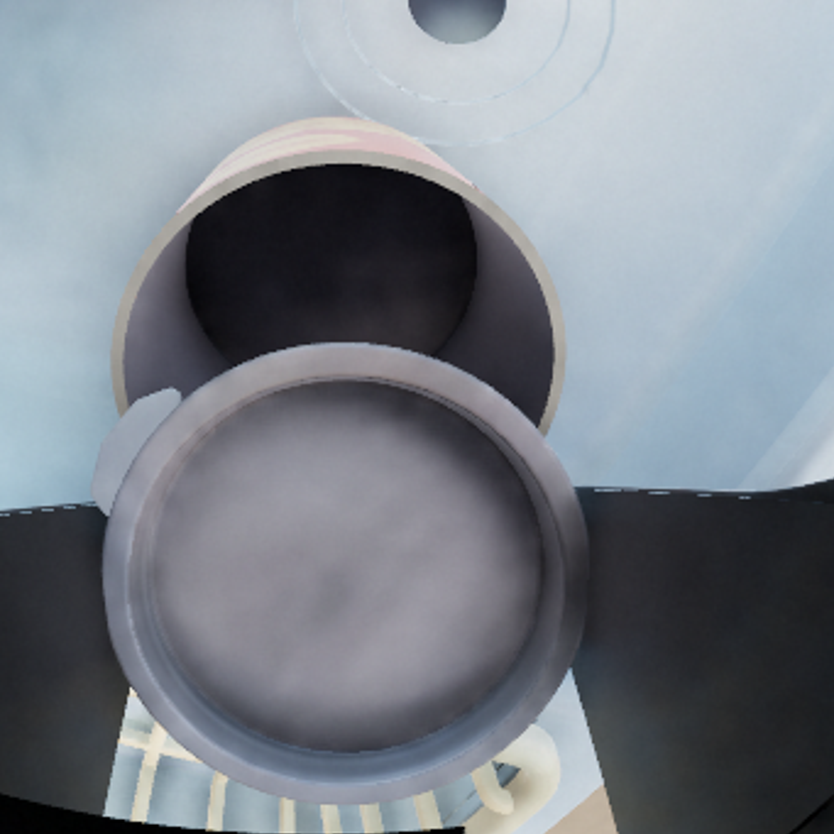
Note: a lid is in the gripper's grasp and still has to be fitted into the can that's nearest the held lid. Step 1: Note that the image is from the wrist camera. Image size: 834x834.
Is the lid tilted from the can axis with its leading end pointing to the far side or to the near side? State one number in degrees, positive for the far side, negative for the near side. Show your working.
Leading end at (345, 580)
10 mm back along its center line: (347, 606)
If it were straight, that would be at (349, 631)
The difference has a component of 20.7 px to the near side
At about 5.48 px/mm, that's 20.7 / 5.48 = 3.8 mm
Its rear end leans asin(3.8 / 10) = 22° that way, so its leading end points to the far side
=> 22
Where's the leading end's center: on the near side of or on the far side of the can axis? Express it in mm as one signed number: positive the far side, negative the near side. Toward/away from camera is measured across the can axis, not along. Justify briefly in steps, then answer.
Leading end at (345, 580), can at (339, 380)
Gap along the axis ≈ 12.1 mm
Pushed straight in, it lands at (342, 528)
Its miss has a component of 148.0 px to the far side
Scale that way ≈ 5.88 px/mm
Offset = 148.0 / 5.88 = 25.2 mm
=> 25.2
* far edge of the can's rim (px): (350, 549)
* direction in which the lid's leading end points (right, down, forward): [-0.08, -0.34, 0.94]
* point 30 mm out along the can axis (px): (349, 511)
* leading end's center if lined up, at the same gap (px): (342, 424)
